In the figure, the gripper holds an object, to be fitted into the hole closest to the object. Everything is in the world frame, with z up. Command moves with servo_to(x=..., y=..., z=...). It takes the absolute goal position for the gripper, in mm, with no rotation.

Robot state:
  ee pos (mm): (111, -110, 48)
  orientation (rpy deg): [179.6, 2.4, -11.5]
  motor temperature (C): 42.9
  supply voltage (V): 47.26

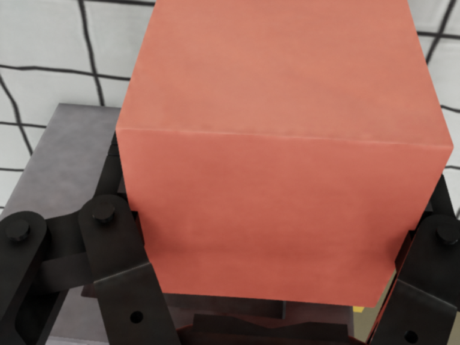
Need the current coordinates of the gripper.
(111, -110, 48)
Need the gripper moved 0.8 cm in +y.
servo_to(x=111, y=-102, z=48)
